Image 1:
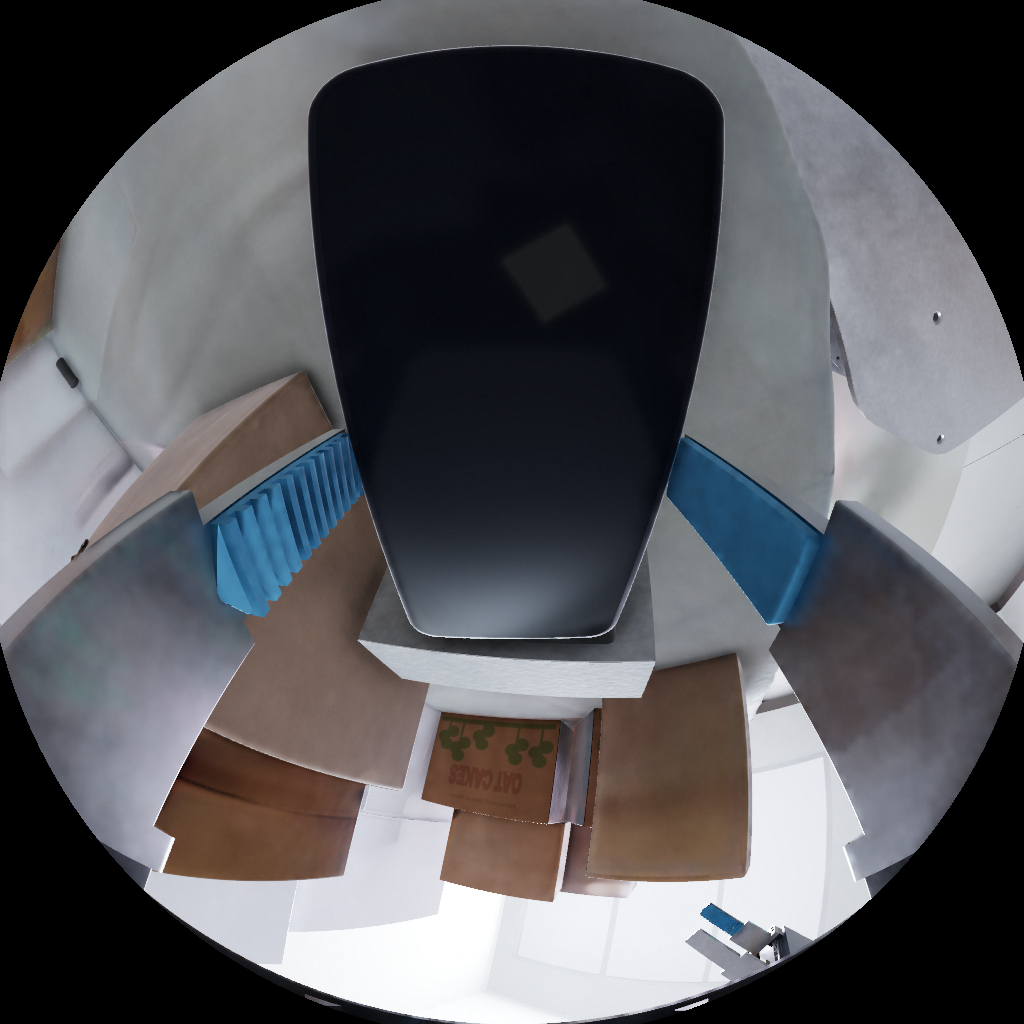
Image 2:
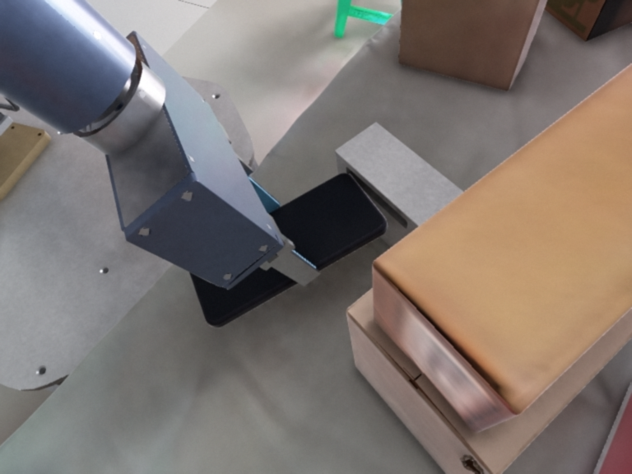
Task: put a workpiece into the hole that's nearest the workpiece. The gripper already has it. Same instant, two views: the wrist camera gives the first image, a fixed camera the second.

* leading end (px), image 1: x=513, y=629
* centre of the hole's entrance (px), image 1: x=517, y=627
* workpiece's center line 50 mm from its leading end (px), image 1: x=514, y=538
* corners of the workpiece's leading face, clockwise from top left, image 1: x=428, y=617, x=597, y=618, x=600, y=638, x=425, y=637
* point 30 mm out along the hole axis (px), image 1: x=501, y=587
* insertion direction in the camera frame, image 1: [0.19, 0.71, 0.68]
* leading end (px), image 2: x=368, y=198
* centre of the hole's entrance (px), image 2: x=375, y=196
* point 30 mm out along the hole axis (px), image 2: x=349, y=216
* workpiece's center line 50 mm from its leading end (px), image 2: x=318, y=226
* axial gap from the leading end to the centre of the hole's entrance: 7.4 mm
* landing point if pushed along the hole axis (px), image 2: x=375, y=193
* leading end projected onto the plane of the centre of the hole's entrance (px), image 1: x=516, y=638

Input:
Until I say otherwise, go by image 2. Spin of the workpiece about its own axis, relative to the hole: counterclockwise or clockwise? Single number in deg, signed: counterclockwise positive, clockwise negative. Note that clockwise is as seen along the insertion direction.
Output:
9

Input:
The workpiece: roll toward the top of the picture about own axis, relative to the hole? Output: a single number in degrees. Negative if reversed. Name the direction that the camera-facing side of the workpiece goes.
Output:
9

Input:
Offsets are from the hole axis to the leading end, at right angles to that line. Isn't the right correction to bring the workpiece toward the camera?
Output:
No

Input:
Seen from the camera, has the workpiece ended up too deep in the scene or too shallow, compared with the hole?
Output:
Too shallow

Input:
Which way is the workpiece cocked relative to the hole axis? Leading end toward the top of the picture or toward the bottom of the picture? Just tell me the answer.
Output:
down

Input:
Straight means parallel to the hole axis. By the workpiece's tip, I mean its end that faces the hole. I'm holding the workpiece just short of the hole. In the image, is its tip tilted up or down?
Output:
Down

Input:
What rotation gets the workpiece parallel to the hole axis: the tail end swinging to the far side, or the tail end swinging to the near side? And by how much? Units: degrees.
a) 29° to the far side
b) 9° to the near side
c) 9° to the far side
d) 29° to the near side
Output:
b

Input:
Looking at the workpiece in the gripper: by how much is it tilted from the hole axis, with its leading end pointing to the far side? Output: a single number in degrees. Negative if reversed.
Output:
-9
